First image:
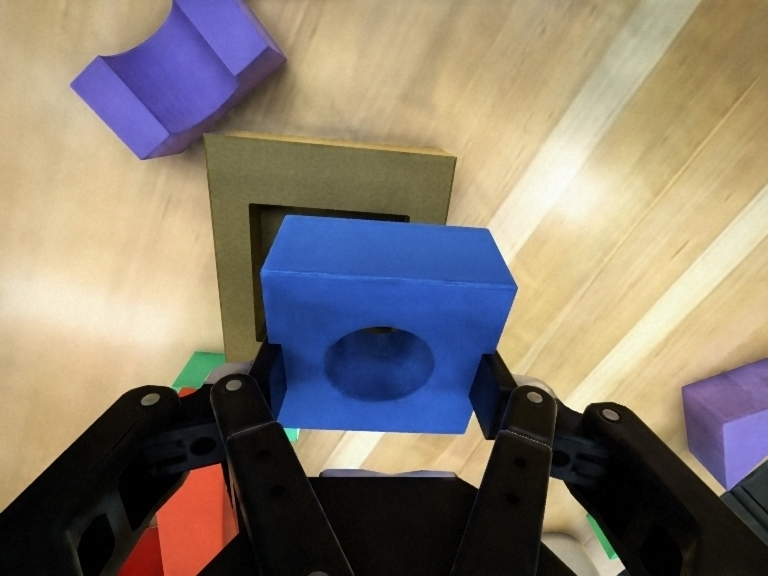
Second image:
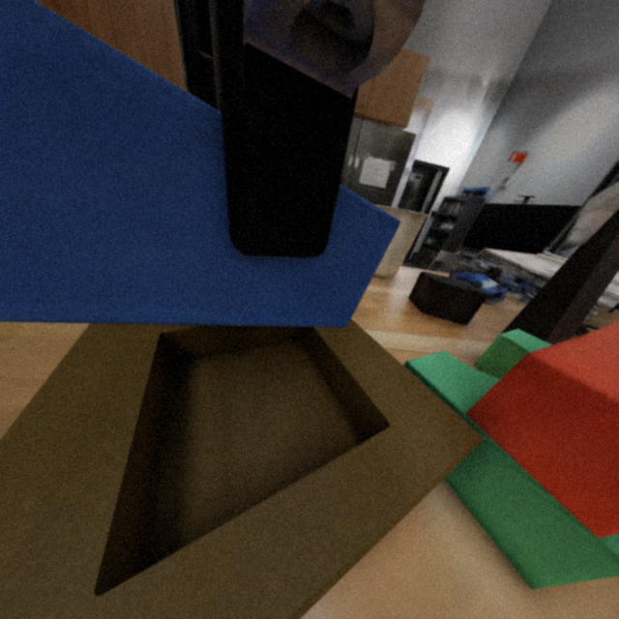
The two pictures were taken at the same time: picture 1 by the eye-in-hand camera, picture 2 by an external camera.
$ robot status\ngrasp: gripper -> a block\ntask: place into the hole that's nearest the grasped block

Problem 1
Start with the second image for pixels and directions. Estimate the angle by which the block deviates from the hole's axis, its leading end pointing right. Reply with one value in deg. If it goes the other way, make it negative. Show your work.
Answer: Leading end at [224, 272]
10 mm back along its center line: [228, 247]
If it were straight, that would be at [222, 247]
The difference has a component of 6.0 px right
At about 2.92 px/mm, that's 6.0 / 2.92 = 2.1 mm
Its back end leans asin(2.1 / 10) = 12° that way, so its leading end points left
So: -12
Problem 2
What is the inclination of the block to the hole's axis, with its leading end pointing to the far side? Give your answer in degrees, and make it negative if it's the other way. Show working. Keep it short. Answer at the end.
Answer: If it were straight, the block would be seen about 69° from end-on
It's seen about 70° from end-on
Its back end leans 70 - 69 = 1° to the far side, so its leading end points to the near side
So: -1
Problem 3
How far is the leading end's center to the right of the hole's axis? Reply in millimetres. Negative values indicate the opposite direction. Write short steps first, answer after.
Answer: Leading end at [224, 272], hole at [259, 373]
Gap along the axis ≈ 34.8 mm
Pushed straight in, it lands at [229, 339]
Its miss has a component of 29.0 px left
Scale that way ≈ 2.34 px/mm
Offset = 29.0 / 2.34 = 12.4 mm
So: -12.4
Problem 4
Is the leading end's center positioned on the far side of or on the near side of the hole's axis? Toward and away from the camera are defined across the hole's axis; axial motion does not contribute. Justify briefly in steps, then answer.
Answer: The second image: leading end at [224, 272], hole at [259, 373]
The first image: leading end at [380, 301], hole at [328, 282]
Let g be the gap along the axis, d the offset away from the second image's camera, and s the offset to the right in the second image
s ≈ -12.4 mm
In the second image it looks 39.0 mm out along the axis: 0.64 g + 0.76 d + 0.09 s = 39.0
In the first image it looks 23.1 mm across the axis (right is positive): 1.0 d + 0.02 s = 23.1
Solving: g = 35.0 mm, d = 23.3 mm
So: Far side
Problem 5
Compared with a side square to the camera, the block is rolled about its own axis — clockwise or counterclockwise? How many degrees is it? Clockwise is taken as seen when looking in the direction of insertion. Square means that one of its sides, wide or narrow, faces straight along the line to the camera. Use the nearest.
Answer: Counterclockwise, 9°
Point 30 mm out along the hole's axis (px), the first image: [322, 310]
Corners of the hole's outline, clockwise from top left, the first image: [248, 202], [410, 215], [394, 349], [256, 342]
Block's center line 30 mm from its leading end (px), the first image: [381, 352]
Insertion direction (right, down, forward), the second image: [-0.16, 0.85, 0.50]
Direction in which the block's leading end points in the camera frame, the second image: [-0.34, 0.85, 0.40]
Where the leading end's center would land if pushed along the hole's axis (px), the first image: [378, 270]
